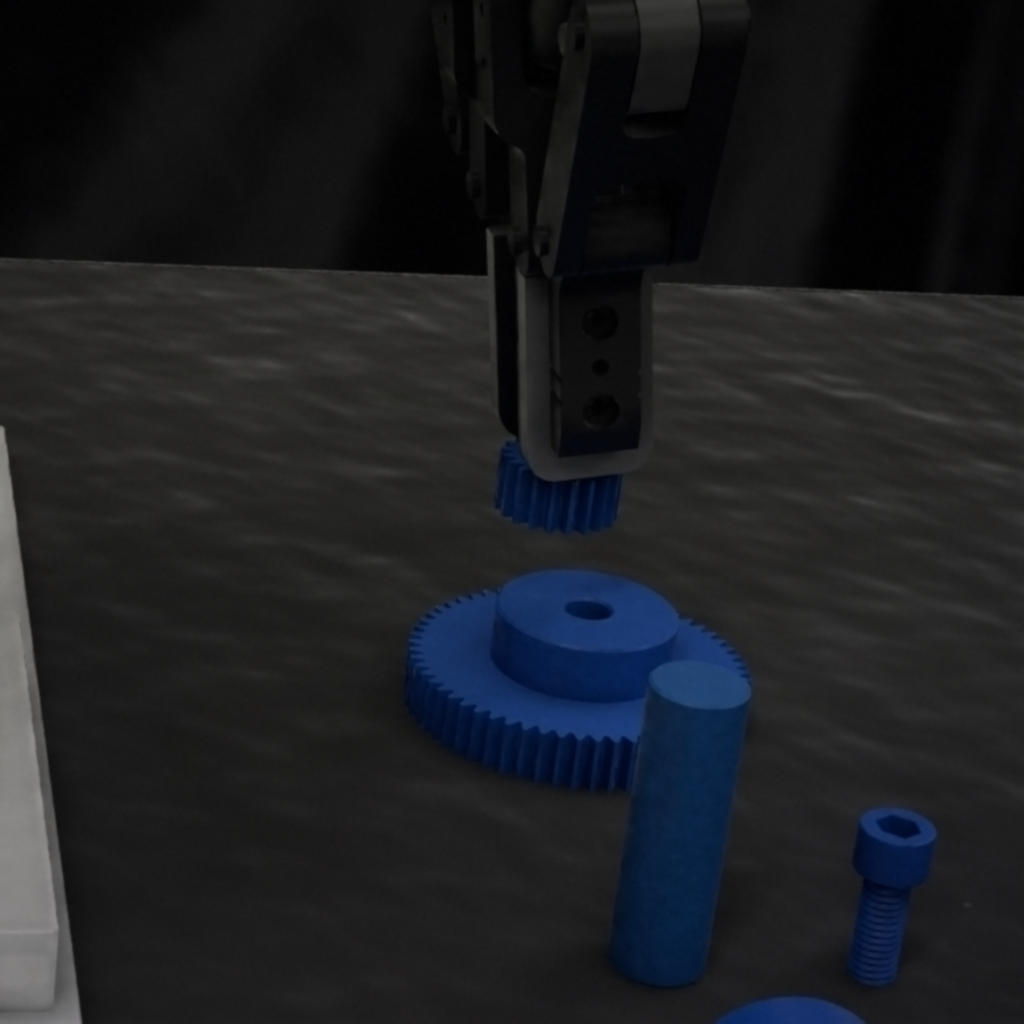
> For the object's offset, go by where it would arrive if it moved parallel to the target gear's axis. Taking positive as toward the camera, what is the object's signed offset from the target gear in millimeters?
-2.1 mm
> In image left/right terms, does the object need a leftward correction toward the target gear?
No
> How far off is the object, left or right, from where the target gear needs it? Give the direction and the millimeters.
8.2 mm left
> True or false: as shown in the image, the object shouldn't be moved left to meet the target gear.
True
